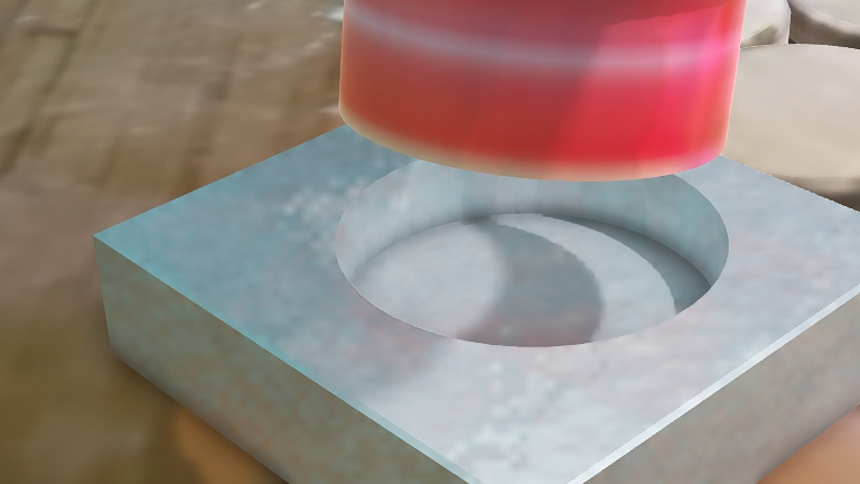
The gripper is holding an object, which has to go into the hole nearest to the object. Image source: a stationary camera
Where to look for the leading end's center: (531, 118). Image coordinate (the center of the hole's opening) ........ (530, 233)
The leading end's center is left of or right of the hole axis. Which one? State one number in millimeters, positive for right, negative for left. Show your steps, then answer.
Leading end at (531, 118), hole at (530, 233)
Gap along the axis ≈ 23.5 mm
Pushed straight in, it lands at (531, 236)
Its miss has a component of 0.8 px right
Scale that way ≈ 5.65 px/mm
Offset = 0.8 / 5.65 = 0.1 mm
Answer: +0.1
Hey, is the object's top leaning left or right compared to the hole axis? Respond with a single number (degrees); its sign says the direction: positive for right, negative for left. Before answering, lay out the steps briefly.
Leading end at (531, 118)
20 mm back along its center line: (543, 1)
If it were straight, that would be at (532, 8)
The difference has a component of 10.5 px right
At about 6.12 px/mm, that's 10.5 / 6.12 = 1.7 mm
Its top leans asin(1.7 / 20) = 5° that way, so its leading end points left
Answer: +5
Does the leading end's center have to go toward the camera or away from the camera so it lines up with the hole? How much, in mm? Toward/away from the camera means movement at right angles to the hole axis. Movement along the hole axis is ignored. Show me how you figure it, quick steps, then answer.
Leading end at (531, 118), hole at (530, 233)
Gap along the axis ≈ 23.5 mm
Pushed straight in, it lands at (531, 236)
Its miss has a component of 2.8 px toward the camera
Scale that way ≈ 2.92 px/mm
Offset = 2.8 / 2.92 = 1.0 mm
Answer: Away, 1.0 mm
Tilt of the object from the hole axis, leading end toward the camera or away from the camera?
Toward
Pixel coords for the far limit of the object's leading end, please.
(529, 69)
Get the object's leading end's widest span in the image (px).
387 px
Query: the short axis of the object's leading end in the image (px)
109 px
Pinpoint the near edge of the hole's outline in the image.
(529, 347)
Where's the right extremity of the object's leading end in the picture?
(725, 134)
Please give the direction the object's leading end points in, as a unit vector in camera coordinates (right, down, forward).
[-0.07, 0.93, 0.36]
